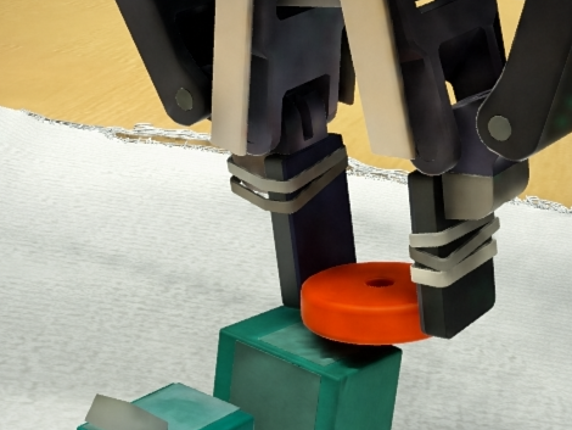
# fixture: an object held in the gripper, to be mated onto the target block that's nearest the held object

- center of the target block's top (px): (312, 334)
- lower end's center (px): (380, 320)
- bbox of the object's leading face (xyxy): [302, 296, 459, 347]
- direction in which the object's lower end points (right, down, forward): [0.03, 0.96, 0.26]
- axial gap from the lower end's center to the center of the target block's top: 5.5 mm
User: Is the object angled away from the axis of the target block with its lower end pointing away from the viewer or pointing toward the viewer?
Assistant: toward
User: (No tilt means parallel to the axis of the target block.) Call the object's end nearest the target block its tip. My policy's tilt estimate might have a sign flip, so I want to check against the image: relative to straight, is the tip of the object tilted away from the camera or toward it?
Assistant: The tip is tilted toward the camera.
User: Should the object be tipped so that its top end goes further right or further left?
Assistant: right
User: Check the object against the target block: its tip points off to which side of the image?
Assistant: Right
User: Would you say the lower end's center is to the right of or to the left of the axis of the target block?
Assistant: right
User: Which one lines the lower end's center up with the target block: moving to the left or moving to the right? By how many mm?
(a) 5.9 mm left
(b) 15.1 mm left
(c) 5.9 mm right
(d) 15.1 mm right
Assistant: b
